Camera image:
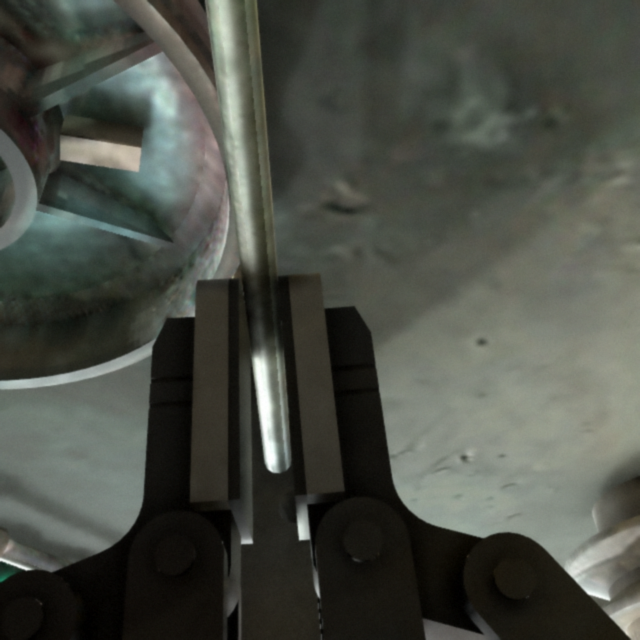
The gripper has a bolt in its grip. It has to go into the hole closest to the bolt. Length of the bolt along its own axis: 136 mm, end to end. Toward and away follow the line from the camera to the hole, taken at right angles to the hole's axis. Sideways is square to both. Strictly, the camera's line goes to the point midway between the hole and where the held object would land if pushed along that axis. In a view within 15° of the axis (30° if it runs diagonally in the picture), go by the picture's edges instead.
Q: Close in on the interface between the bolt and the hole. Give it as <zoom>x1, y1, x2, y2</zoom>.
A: <zoom>190, 350, 360, 520</zoom>
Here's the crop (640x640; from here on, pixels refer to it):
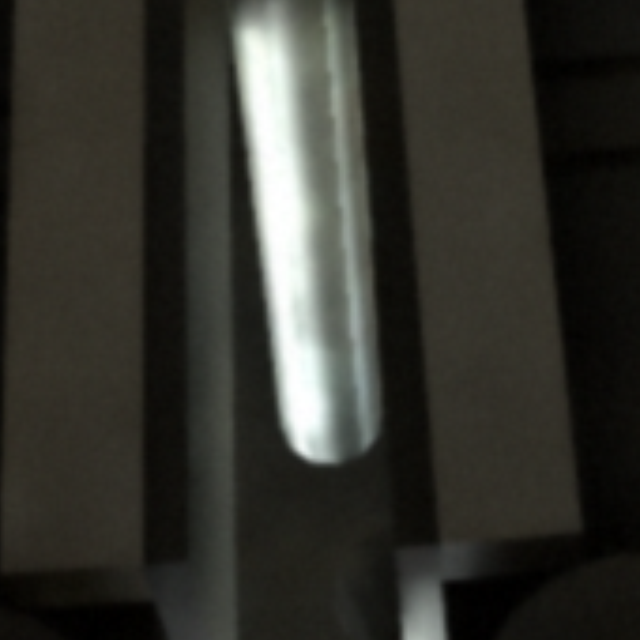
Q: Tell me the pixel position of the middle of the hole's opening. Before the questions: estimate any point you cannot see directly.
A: (398, 587)
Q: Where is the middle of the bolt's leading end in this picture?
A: (331, 419)
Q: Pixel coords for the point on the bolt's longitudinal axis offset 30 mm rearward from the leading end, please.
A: (301, 122)
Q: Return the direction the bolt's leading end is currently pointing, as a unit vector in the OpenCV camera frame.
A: [0.01, 0.64, 0.77]
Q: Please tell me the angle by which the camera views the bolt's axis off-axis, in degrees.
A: 29°
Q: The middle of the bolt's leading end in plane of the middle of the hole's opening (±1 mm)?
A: no
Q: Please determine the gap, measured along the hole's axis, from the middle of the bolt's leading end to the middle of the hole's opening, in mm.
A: 19.8 mm
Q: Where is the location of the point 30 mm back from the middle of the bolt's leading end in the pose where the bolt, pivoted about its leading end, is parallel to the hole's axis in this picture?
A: (208, 141)
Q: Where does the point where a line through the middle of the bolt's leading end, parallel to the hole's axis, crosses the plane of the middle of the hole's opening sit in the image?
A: (396, 564)
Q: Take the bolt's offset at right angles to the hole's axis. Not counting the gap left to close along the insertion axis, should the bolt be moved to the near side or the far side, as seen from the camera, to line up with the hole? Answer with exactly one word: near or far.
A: near
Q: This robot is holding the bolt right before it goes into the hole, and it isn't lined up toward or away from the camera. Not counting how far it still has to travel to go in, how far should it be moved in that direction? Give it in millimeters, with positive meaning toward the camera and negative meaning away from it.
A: +1.5 mm
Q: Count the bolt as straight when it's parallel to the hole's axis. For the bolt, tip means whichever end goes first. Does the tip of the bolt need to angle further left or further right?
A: Further right
